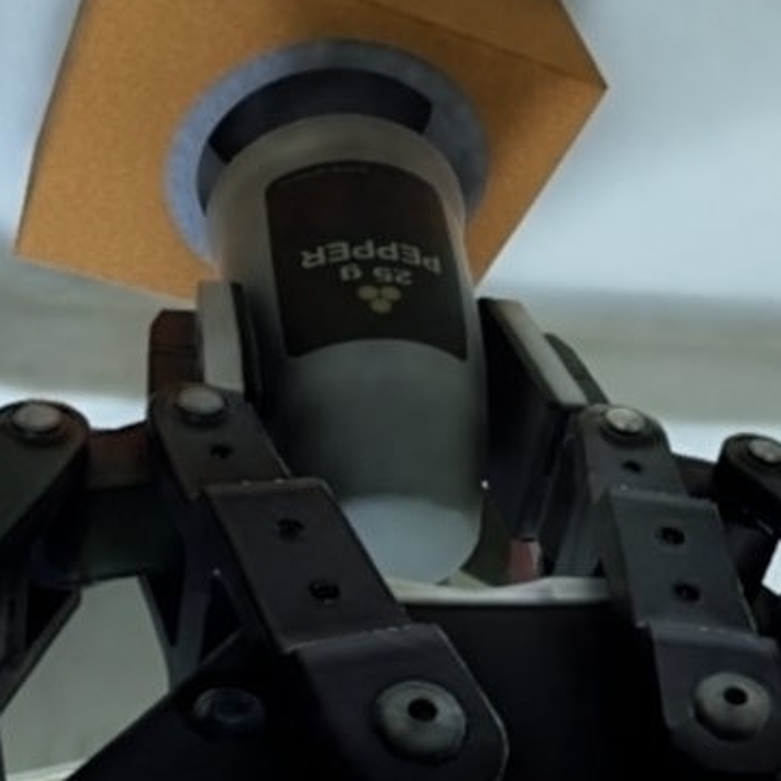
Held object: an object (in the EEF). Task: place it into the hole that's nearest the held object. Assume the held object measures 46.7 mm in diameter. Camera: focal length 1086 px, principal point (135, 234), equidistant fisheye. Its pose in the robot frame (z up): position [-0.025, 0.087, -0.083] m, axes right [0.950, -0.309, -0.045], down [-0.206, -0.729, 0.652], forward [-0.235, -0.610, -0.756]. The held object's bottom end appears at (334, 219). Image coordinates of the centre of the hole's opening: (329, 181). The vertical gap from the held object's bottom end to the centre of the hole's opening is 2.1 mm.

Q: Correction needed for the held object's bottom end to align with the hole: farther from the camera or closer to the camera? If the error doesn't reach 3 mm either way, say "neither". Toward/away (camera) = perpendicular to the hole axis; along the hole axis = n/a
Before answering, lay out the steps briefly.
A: Leading end at (334, 219), hole at (329, 181)
Gap along the axis ≈ 2.1 mm
Pushed straight in, it lands at (333, 211)
Its miss has a component of 30.6 px farther from the camera
Scale that way ≈ 4.34 px/mm
Offset = 30.6 / 4.34 = 7.1 mm
Answer: closer

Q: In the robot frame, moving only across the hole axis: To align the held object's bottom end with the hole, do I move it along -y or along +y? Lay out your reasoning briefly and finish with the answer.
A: Move right ≈ 0.1 mm, along [1.00, -0.08, 0.00]
Move farther from the camera ≈ -7.1 mm, along [-0.08, -1.00, 0.00]
y: 0.1 × -0.08 + -7.1 × -1.0 = 7.1 mm
Answer: +y

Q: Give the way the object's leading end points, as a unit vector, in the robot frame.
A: [0.00, 0.00, -1.00]

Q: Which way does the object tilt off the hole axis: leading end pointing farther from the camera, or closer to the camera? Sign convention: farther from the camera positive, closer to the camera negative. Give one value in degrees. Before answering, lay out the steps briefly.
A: If it were straight, the object would be seen about 40° from end-on
It's seen about 40° from end-on
Its rear end leans 40 - 40 = 0°
Answer: 0

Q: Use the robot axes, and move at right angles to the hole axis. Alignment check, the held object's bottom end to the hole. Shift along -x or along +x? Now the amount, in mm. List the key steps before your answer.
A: Move right ≈ 0.1 mm, along [1.00, -0.08, 0.00]
Move farther from the camera ≈ -7.1 mm, along [-0.08, -1.00, 0.00]
x: 0.1 × 1.0 + -7.1 × -0.08 = 0.7 mm
Answer: +x, 0.7 mm

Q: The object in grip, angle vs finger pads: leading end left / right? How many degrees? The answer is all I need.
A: 0 degrees
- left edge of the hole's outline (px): (197, 201)
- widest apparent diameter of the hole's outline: 264 px
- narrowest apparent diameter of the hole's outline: 210 px
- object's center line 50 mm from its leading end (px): (363, 438)
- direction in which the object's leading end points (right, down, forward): [0.05, -0.65, 0.76]
